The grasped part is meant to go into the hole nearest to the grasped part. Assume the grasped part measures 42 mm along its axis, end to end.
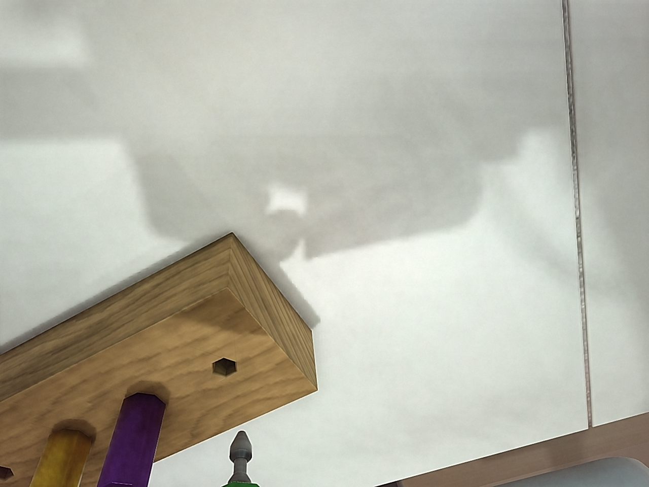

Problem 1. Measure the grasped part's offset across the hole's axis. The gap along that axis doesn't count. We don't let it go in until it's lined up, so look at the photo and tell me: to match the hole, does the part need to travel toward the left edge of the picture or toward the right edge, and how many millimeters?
Toward the left edge, 4.9 mm
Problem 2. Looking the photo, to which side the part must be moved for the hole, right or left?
Left
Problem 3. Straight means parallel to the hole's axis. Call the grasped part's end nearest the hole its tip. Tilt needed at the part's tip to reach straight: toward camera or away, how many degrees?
Toward, 4.5°
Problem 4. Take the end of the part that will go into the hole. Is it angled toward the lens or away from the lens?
Away from the lens
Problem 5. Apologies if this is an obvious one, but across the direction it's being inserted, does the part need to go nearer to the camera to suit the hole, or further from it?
further
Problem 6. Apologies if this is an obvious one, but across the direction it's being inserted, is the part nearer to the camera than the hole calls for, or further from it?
nearer
